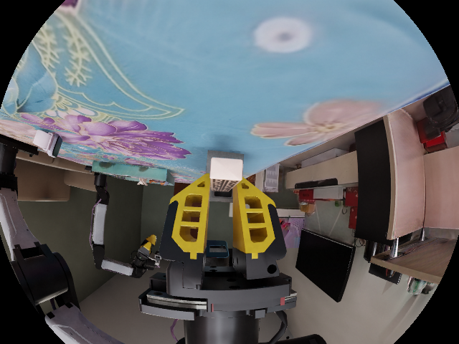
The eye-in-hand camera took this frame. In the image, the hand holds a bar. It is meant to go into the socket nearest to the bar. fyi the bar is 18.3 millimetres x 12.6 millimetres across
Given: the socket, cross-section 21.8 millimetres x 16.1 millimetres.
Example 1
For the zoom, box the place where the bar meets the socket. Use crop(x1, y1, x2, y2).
crop(170, 130, 270, 230)
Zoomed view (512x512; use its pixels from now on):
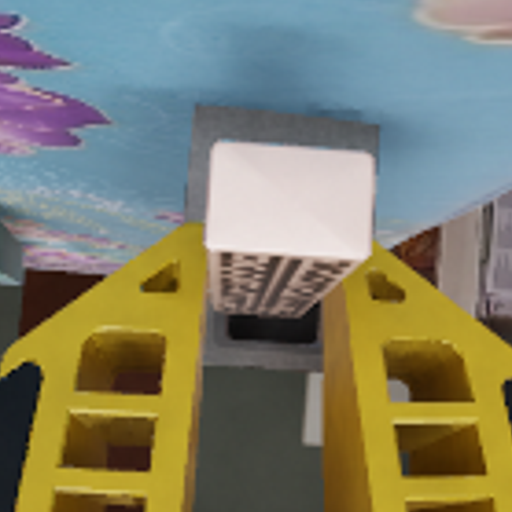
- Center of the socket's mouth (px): (278, 305)
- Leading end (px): (258, 284)
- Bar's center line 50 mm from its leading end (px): (272, 244)
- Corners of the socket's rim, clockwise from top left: (229, 263), (333, 271), (328, 347), (223, 339)
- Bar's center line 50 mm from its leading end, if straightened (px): (261, 265)
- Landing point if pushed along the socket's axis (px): (258, 285)
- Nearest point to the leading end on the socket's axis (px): (279, 304)
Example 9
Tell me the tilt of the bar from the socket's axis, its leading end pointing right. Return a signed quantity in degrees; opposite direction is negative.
-2
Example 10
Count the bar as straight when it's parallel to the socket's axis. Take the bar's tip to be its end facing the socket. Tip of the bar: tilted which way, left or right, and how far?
2° to the left
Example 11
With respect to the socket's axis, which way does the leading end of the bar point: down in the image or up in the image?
Down
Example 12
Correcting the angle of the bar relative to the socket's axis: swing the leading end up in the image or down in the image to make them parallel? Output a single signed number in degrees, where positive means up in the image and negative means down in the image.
4
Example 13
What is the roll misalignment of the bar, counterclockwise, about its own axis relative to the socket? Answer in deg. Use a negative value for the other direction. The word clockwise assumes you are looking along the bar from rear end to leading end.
1
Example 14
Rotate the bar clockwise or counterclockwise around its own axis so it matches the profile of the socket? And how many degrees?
Clockwise, 1 deg
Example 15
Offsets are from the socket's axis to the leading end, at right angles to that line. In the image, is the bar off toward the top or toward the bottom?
Top
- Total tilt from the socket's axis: 4 deg
